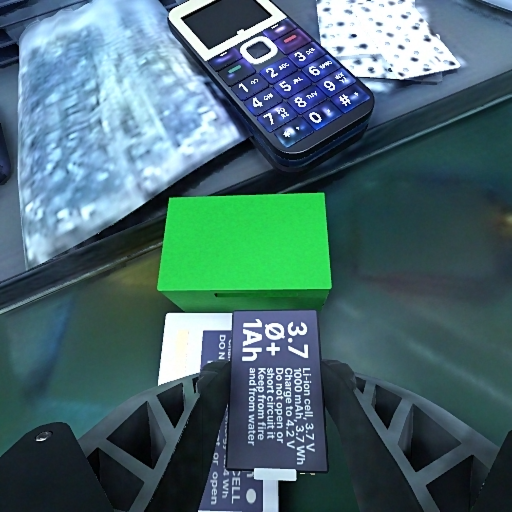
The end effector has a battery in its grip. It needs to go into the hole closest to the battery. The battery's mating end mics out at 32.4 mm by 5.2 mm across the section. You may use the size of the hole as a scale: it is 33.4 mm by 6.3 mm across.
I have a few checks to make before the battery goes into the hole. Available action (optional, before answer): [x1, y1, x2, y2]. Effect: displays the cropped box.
[130, 222, 420, 512]
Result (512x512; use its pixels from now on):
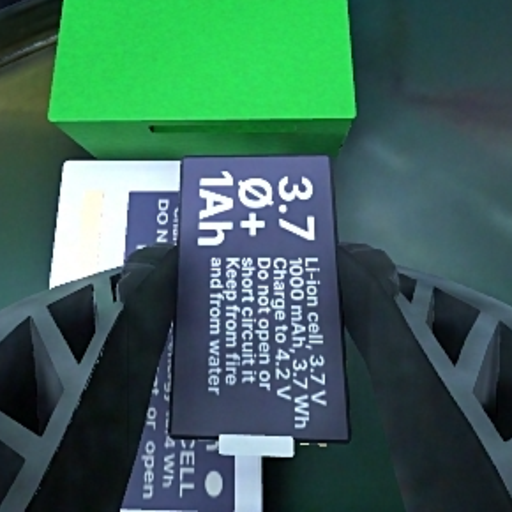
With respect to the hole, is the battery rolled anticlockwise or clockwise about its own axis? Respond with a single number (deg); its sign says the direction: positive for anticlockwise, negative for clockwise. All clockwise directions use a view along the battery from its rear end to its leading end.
+1
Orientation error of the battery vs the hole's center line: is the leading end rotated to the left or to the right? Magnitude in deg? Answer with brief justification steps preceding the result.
Leading end at [255, 156]
50 mm back along its center line: [258, 428]
If it were straight, that would be at [258, 426]
The difference has a component of 0.1 px to the right
At about 5.54 px/mm, that's 0.1 / 5.54 = 0.0 mm
Its rear end leans asin(0.0 / 50) = 0° that way
Final answer: 0°
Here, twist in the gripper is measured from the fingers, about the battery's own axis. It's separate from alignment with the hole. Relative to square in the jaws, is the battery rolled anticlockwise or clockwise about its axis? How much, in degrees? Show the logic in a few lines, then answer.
Across its leading end, its midline runs from [181, 157] to [331, 155]
Square in the fingers, that would run from [181, 156] to [331, 156]
So it's rolled about 2° anticlockwise
Final answer: Anticlockwise, 2°
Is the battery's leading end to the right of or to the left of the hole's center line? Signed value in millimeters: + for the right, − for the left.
+7.6
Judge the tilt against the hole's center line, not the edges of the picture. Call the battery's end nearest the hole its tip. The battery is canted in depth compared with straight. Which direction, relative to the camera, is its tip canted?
Away from the camera
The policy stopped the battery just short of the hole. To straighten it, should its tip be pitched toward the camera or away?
Its tip should be pitched toward the camera.
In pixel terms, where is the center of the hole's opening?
[221, 128]
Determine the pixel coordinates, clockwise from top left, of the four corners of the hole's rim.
[147, 125], [295, 124], [294, 132], [152, 133]
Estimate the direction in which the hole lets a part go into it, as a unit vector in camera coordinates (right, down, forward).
[0.01, -0.92, 0.38]
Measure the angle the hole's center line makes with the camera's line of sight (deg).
74°
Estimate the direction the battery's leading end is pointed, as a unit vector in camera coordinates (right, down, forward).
[0.01, -0.90, 0.44]
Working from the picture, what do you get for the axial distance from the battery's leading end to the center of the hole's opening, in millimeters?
7.4 mm
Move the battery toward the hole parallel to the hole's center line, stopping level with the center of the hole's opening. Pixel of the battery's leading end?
[255, 123]
